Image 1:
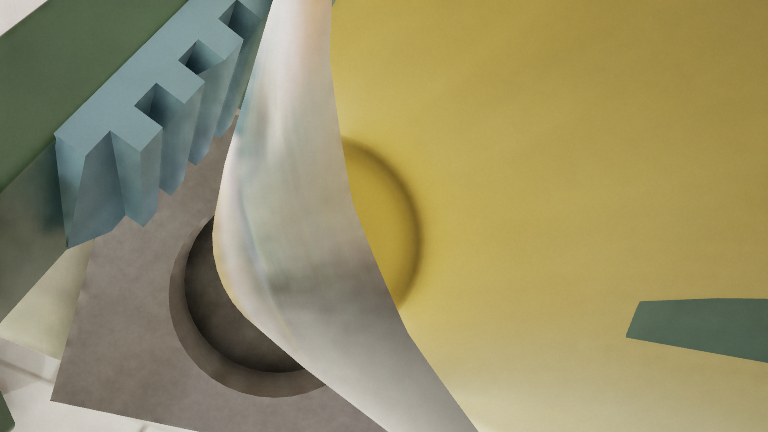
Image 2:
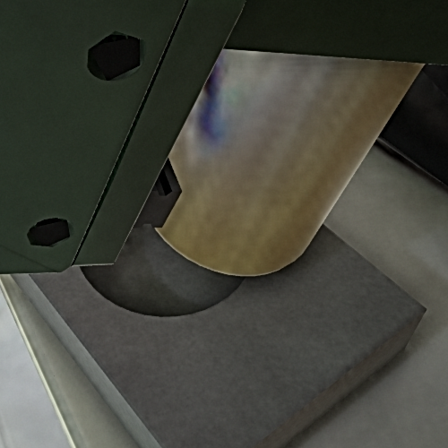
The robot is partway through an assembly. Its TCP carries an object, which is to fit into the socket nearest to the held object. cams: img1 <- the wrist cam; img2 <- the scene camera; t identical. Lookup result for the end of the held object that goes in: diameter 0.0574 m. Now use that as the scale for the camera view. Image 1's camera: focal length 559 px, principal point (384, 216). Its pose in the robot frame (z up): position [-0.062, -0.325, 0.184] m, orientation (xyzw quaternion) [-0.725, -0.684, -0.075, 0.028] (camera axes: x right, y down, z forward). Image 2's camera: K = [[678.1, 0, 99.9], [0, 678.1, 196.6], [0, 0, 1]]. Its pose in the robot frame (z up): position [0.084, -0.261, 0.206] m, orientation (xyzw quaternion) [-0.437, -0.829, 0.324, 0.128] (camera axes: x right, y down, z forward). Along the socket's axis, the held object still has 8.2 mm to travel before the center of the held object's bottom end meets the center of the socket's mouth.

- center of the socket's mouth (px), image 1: (278, 295)
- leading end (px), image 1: (322, 238)
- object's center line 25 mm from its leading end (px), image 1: (347, 231)
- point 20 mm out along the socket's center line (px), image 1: (275, 312)
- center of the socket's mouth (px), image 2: (163, 238)
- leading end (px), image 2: (224, 207)
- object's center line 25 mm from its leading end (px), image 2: (250, 154)
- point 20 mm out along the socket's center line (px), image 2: (163, 199)
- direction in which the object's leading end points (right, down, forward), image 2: [-0.18, 0.64, 0.74]
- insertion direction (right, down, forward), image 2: [0.07, 0.65, 0.76]
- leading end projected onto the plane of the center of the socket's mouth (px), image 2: (222, 222)
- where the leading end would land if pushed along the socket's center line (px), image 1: (321, 235)
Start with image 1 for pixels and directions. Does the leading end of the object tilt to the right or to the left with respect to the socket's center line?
left
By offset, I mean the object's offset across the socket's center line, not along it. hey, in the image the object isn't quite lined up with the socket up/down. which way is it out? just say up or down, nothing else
up
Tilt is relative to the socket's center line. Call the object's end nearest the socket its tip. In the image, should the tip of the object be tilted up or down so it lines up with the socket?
up
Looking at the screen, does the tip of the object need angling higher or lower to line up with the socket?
Higher
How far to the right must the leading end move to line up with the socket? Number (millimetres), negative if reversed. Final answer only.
-12.1
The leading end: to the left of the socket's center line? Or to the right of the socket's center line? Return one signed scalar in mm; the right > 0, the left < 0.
12.1
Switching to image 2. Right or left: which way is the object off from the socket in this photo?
It's off to the right.
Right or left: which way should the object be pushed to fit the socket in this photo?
It should be pushed to the left.
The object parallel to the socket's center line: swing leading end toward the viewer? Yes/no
no
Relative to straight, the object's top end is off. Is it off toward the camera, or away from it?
away
